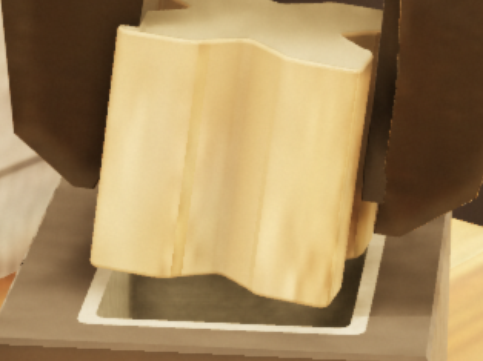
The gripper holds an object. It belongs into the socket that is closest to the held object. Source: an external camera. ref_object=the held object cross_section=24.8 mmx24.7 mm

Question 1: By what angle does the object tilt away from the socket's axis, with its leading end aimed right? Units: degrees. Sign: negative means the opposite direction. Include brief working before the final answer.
Leading end at (234, 252)
20 mm back along its center line: (259, 65)
If it were straight, that would be at (237, 66)
The difference has a component of 22.0 px right
At about 9.96 px/mm, that's 22.0 / 9.96 = 2.2 mm
Its rear end leans asin(2.2 / 20) = 6° that way, so its leading end points left
Answer: -6
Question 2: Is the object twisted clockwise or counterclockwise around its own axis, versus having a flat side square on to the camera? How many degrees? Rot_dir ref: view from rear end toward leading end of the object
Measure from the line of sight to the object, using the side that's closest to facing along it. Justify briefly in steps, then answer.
Across its leading end, its midline runs from (118, 230) to (352, 273)
Square to the camera, that would run from (114, 236) to (354, 267)
So it's rolled about 10° clockwise
Answer: 10° clockwise
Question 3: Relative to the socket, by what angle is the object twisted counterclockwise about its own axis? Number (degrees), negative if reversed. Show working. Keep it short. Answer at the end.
Across its leading end, its midline runs from (118, 230) to (352, 273)
Matched to the socket, that would run from (115, 234) to (354, 269)
So it's rolled about 6° clockwise
Answer: -6
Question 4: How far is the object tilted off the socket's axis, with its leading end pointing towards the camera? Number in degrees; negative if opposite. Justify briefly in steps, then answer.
If it were straight, the object would be seen about 69° from end-on
It's seen about 71° from end-on
Its rear end leans 71 - 69 = 2° farther from the camera, so its leading end points closer to the camera
Answer: 2
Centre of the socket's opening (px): (236, 276)
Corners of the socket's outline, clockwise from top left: (129, 226), (369, 237), (351, 329), (94, 317)
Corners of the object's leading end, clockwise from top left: (146, 196), (373, 238), (329, 311), (87, 266)
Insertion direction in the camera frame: [-0.04, 0.95, 0.31]
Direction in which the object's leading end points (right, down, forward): [-0.14, 0.95, 0.27]
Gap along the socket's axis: 2.8 mm
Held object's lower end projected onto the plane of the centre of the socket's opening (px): (234, 277)
